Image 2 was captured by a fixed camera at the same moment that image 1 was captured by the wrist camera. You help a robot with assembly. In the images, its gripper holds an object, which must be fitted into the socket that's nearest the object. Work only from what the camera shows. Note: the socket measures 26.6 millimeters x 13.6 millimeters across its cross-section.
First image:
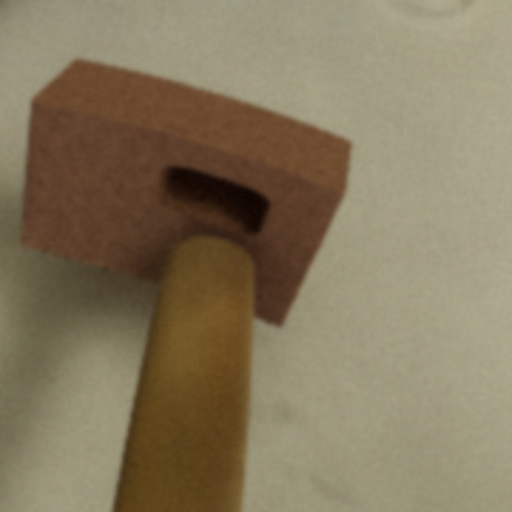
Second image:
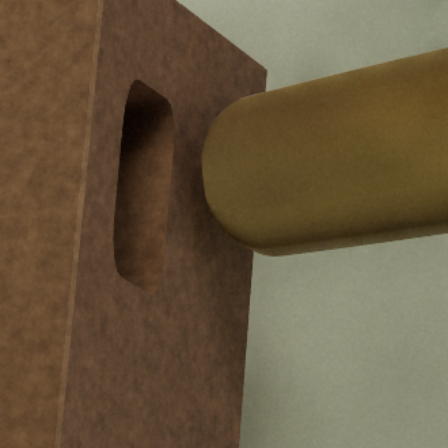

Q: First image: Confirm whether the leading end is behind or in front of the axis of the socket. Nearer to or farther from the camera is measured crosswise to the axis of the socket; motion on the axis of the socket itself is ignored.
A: Behind

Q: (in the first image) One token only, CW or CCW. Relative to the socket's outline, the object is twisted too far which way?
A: CCW

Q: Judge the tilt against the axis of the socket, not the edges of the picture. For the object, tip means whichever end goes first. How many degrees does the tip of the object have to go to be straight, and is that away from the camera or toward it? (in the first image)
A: 4°, away from the camera

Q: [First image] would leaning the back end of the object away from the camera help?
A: no
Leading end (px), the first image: (211, 250)
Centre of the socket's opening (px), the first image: (211, 199)
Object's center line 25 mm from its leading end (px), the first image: (202, 320)
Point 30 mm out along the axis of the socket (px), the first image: (182, 265)
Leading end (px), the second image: (215, 185)
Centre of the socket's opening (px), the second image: (144, 185)
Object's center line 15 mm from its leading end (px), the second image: (324, 164)
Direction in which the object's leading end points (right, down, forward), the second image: [-0.86, 0.21, 0.47]
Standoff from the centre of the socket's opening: 4 mm
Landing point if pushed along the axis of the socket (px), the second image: (191, 187)
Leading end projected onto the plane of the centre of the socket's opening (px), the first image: (214, 243)

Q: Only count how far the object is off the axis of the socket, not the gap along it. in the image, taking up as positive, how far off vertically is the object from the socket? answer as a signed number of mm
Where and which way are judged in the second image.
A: -1 mm

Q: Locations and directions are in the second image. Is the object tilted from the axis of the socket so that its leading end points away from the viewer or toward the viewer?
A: Toward

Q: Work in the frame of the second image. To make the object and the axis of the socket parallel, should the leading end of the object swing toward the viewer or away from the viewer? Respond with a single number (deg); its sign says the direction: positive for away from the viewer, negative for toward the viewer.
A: 8

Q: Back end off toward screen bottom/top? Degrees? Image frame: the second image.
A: Toward screen top, 6°

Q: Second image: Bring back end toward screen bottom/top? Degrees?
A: Toward screen bottom, 6°
